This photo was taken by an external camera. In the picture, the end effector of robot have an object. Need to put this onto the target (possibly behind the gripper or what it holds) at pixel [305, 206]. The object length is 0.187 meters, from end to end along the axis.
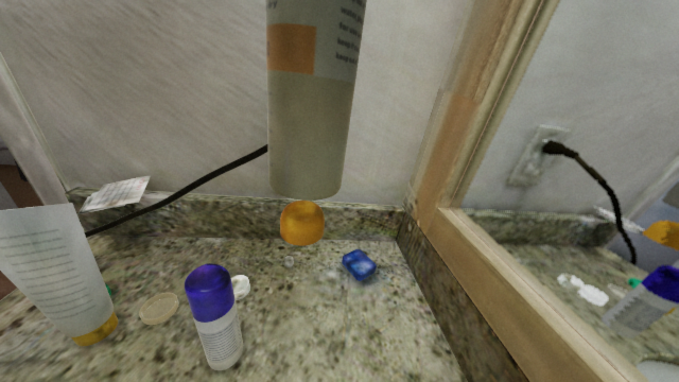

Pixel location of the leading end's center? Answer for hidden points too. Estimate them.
x=305, y=185
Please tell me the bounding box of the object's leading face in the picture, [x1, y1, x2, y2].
[270, 173, 339, 201]
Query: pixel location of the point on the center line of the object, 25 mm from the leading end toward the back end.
x=307, y=152
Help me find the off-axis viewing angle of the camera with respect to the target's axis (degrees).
57
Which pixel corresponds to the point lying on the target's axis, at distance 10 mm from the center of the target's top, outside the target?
x=305, y=195
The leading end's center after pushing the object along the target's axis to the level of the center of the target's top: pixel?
x=304, y=206
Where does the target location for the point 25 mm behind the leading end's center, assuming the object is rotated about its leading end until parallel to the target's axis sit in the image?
x=307, y=153
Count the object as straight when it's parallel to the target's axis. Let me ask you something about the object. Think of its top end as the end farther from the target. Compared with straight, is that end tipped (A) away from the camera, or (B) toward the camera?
A
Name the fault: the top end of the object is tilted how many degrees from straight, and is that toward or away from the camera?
3 degrees away from the camera
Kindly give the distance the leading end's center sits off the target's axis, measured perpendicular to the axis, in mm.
1
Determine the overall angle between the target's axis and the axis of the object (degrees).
3
